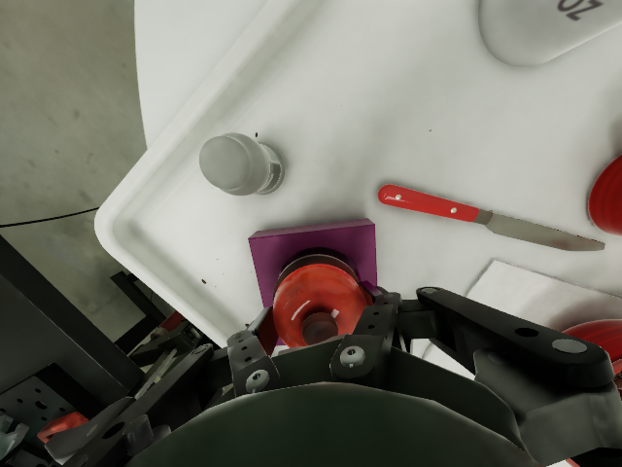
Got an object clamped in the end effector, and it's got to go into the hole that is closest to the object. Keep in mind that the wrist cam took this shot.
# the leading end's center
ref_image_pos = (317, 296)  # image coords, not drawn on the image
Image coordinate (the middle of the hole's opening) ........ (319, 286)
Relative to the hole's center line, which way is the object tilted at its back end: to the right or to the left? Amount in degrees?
Right, 3°
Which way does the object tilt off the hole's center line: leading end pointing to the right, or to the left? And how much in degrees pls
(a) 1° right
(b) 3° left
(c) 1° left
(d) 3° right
b
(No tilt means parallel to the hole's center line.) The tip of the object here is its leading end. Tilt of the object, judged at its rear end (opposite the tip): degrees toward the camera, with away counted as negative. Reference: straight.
9°
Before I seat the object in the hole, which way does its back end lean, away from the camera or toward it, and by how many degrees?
Toward the camera, by 9 degrees.
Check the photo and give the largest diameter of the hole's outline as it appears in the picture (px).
83 px
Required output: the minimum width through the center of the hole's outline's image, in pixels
73 px
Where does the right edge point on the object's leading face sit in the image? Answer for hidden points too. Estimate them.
(361, 297)
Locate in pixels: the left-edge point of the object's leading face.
(274, 296)
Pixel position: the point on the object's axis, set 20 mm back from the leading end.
(318, 309)
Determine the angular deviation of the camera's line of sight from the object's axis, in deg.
26°
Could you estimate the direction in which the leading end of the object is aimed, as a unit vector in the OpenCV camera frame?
[-0.01, -0.12, 0.99]
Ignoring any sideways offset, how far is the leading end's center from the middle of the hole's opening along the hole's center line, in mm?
15.9 mm
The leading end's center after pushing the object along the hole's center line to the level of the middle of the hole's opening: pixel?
(317, 286)
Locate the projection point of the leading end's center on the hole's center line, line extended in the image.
(318, 296)
